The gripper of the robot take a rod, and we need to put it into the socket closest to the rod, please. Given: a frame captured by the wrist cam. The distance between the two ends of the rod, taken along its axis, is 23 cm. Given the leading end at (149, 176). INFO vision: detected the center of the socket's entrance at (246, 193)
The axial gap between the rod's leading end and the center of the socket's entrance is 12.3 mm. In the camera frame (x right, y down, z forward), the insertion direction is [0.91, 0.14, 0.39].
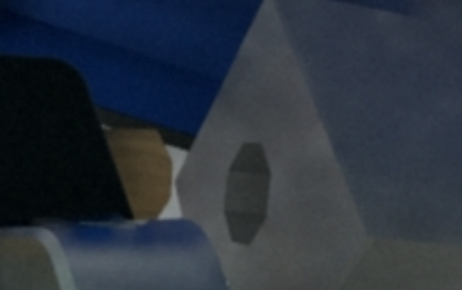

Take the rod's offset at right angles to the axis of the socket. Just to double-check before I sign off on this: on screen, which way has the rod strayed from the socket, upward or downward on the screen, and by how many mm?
Upward, 0.6 mm
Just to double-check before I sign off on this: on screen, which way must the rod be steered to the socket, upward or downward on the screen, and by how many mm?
Downward, 0.6 mm
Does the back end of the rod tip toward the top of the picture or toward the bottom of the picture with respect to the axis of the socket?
down
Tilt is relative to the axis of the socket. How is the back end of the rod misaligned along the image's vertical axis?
Tilted down
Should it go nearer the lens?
Yes
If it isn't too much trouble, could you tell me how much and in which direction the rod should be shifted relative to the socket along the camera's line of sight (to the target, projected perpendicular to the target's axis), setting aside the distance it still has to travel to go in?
3.1 mm toward the camera
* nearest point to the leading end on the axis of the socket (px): (156, 183)
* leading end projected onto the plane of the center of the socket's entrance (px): (236, 187)
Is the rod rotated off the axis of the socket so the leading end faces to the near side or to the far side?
far side
